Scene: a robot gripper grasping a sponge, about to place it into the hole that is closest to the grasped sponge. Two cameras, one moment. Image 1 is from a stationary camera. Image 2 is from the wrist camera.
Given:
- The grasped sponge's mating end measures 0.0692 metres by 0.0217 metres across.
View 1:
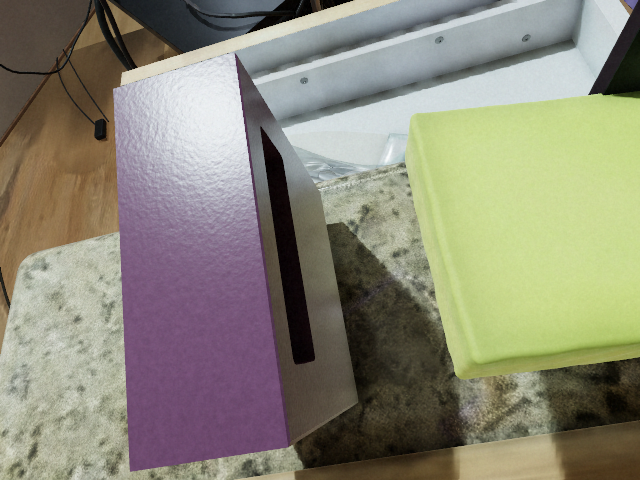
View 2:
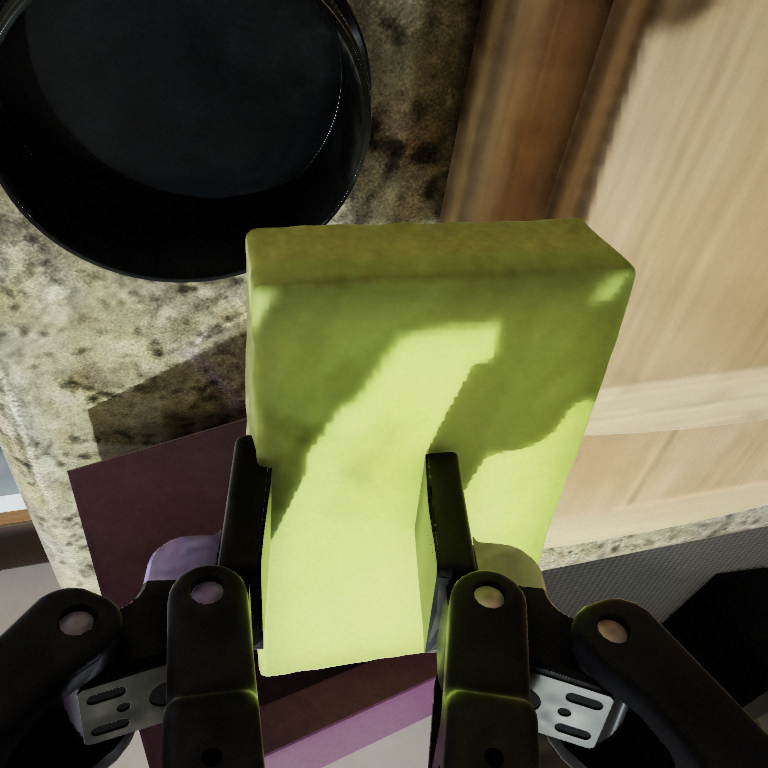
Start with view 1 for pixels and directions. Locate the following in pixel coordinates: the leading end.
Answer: (427, 239)
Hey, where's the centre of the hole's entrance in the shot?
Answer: (287, 244)
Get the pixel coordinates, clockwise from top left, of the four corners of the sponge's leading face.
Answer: (406, 111), (469, 360), (450, 382), (400, 160)
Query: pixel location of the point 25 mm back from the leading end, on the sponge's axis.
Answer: (525, 228)
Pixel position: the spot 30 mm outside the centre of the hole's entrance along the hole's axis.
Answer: (380, 223)
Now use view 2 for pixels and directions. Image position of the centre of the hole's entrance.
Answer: (306, 642)
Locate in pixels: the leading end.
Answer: (385, 625)
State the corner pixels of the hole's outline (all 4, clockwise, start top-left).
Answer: (177, 649), (392, 564), (429, 635), (204, 733)
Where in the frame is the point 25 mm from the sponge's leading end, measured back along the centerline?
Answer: (394, 566)
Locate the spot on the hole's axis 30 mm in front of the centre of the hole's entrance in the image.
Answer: (310, 599)
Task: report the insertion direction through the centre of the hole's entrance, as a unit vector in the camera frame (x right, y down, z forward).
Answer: [-0.11, 0.65, 0.75]
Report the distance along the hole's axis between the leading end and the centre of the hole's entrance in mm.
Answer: 41.1 mm
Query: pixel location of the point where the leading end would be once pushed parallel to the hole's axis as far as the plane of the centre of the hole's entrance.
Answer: (370, 682)
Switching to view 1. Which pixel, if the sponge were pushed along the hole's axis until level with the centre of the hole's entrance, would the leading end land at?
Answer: (274, 273)
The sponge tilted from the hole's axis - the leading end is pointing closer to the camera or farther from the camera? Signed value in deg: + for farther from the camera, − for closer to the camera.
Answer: -8
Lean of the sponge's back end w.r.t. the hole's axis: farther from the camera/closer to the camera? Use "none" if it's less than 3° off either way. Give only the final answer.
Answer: farther
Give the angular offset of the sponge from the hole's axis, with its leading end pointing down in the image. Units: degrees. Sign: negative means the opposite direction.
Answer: -6
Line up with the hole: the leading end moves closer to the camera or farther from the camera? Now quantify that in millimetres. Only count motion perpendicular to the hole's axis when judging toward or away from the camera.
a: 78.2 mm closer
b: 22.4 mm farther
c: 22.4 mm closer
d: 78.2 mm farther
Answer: b
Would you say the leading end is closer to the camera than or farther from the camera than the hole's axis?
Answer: closer
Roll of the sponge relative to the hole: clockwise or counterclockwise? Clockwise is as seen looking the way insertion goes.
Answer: clockwise
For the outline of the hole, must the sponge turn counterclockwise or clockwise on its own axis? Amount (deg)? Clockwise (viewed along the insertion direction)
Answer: 13° counterclockwise
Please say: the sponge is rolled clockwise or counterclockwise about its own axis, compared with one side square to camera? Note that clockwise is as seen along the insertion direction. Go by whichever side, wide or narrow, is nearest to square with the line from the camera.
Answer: clockwise
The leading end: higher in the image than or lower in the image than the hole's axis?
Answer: lower
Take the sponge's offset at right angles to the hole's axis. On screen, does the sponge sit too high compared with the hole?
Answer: No
